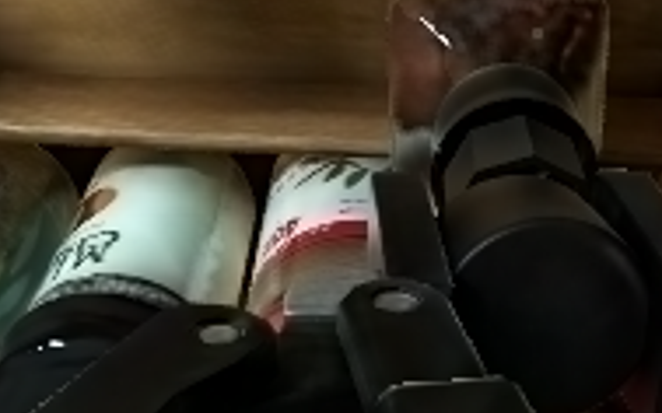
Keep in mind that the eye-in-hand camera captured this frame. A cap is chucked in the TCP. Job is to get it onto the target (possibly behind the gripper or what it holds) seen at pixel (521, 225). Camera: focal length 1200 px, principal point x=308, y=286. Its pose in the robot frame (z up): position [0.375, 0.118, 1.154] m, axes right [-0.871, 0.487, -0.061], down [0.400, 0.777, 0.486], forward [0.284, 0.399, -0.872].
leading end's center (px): x=512, y=267
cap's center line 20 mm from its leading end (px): x=544, y=325
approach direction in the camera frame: [0.06, -0.49, 0.87]
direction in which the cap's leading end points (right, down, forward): [-0.03, -0.36, 0.93]
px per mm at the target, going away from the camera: 6.2
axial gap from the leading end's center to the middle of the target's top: 12.1 mm
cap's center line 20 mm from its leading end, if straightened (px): x=527, y=346
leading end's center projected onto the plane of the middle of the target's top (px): x=505, y=227

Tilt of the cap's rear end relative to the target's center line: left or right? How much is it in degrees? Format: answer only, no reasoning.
right, 7°

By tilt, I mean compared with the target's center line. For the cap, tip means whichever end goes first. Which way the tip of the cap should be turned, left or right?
It should be turned to the right.

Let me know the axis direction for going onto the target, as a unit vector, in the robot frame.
[0.00, 0.00, -1.00]

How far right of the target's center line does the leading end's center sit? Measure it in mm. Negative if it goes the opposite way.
-2.4

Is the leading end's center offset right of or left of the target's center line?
left

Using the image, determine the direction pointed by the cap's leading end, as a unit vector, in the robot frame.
[0.15, 0.07, -0.99]

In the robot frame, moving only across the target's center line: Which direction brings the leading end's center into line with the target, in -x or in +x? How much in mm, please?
-x, 2.3 mm

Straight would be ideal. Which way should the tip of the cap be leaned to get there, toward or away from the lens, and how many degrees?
Toward the lens, 6°

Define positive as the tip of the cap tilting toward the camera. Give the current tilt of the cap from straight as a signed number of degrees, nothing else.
-6
